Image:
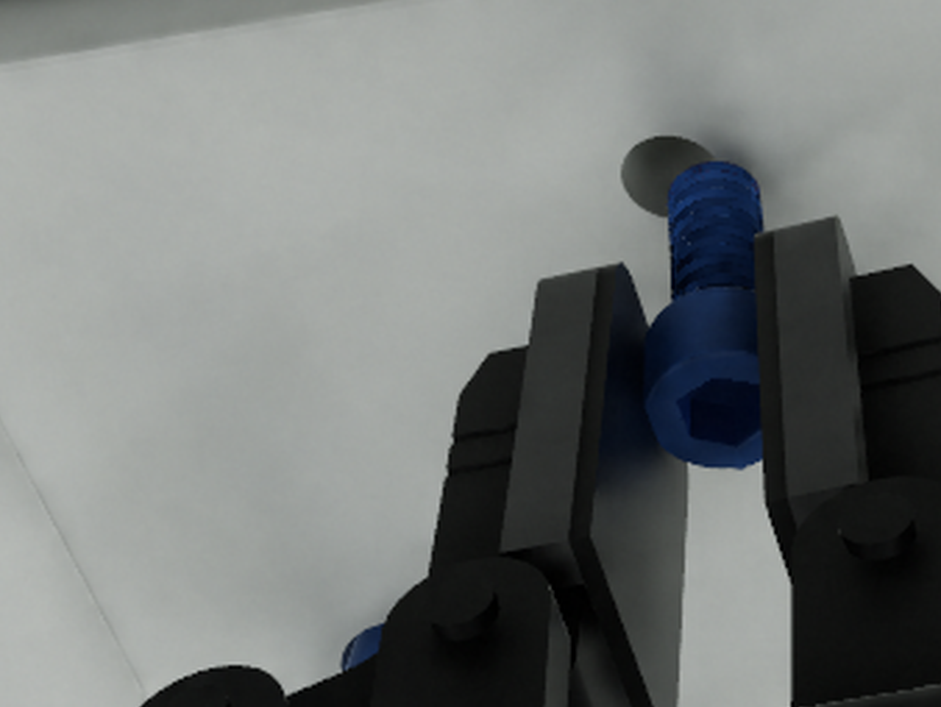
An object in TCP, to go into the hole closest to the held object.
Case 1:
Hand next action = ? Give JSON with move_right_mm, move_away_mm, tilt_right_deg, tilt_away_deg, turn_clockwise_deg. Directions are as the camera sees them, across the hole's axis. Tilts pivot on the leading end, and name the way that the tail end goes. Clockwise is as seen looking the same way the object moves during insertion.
{"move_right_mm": -3.9, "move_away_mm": 0.9, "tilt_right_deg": -9, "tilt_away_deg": 1, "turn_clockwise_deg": 0}
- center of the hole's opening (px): (671, 178)
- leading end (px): (713, 194)
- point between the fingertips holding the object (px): (719, 390)
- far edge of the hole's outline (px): (663, 217)
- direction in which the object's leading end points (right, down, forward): [-0.01, -0.61, 0.80]
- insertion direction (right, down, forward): [0.16, -0.60, 0.79]
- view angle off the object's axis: 38°
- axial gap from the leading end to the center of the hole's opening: 2 mm
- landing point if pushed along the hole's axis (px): (716, 180)
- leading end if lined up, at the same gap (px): (668, 192)
